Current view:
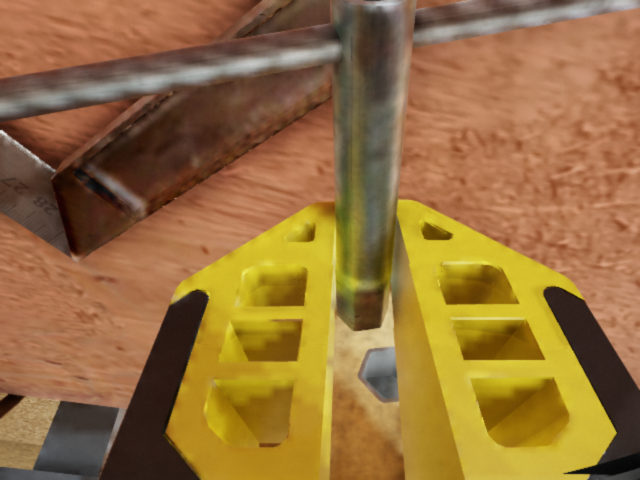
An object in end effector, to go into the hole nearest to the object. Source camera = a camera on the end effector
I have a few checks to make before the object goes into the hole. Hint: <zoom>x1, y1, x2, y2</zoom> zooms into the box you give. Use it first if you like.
<zoom>180, 110, 520, 450</zoom>
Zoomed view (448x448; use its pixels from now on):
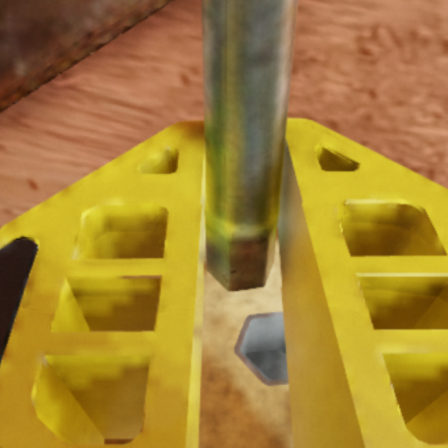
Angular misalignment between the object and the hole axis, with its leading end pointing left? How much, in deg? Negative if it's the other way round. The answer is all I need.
-4.2
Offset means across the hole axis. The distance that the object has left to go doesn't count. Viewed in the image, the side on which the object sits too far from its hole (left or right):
Left
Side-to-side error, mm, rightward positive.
-10.4 mm
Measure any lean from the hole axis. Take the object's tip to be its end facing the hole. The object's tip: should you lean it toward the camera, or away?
toward
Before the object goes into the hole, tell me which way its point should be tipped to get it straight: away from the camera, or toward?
Toward
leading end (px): (240, 265)
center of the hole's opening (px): (279, 346)
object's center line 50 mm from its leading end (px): (248, 28)
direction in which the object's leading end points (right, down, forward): [0.04, 0.69, 0.72]
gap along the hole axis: 2.60 cm
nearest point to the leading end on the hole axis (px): (299, 269)
